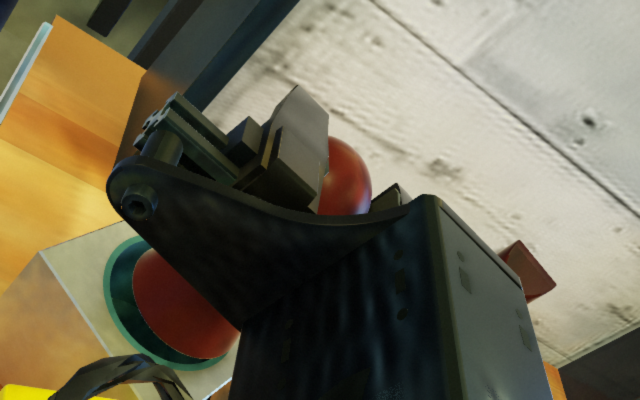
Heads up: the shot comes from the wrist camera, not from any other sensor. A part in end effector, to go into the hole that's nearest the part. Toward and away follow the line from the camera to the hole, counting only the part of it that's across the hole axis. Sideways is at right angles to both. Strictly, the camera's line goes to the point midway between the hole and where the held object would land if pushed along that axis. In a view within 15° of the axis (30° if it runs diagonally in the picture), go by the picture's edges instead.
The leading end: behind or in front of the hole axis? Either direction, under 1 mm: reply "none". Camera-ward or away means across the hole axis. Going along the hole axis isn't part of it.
In front
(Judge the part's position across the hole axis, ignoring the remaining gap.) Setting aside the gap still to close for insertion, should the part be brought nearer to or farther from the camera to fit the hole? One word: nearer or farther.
farther
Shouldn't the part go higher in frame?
Yes
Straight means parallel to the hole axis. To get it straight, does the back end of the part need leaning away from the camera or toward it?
Toward the camera
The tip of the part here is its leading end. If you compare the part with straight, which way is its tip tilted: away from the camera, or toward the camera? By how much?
Toward the camera, 5.2 degrees
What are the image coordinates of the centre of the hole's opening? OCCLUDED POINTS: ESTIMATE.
[174, 299]
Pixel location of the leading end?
[187, 301]
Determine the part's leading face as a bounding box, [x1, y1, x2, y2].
[130, 247, 237, 360]
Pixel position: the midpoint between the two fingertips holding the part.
[336, 159]
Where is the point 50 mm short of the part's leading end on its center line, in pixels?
[297, 206]
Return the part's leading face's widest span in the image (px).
129 px
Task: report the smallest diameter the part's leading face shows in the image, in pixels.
86 px
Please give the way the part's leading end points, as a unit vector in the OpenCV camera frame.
[-0.68, 0.58, 0.45]
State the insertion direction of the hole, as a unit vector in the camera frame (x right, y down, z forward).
[-0.64, 0.55, 0.53]
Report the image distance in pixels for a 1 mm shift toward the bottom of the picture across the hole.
3.2
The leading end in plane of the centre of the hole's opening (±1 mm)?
No
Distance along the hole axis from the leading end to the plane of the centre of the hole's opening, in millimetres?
5.2 mm
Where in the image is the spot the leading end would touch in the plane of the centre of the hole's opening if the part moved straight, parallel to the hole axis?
[177, 309]
